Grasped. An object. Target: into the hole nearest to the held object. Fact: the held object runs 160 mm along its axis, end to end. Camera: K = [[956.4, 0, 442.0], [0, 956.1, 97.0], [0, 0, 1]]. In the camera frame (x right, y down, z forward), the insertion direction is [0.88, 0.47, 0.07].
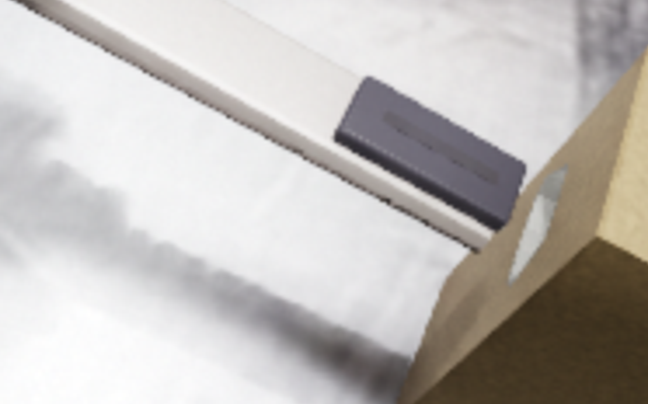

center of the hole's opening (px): (539, 218)
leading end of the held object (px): (507, 205)
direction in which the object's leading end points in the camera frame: [0.86, 0.49, 0.12]
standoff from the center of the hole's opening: 5.2 mm
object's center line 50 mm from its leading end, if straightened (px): (206, 47)
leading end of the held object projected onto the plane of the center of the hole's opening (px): (538, 221)
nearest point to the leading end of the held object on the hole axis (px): (508, 202)
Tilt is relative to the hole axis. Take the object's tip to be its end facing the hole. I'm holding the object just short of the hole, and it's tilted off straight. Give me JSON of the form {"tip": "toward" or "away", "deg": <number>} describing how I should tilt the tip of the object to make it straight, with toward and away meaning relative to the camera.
{"tip": "toward", "deg": 3.1}
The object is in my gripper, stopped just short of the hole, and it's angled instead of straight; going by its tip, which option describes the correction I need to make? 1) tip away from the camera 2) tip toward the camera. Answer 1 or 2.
2
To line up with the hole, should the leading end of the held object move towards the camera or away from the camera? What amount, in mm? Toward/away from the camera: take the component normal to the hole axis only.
Can't tell exactly from this view: somewhere between 8.0 mm towards and 3.0 mm away. A closer look or another angle would help.
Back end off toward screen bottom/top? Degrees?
Toward screen top, 1.7°
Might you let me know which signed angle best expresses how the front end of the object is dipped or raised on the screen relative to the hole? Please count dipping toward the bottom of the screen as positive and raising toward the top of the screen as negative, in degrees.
+1.7°
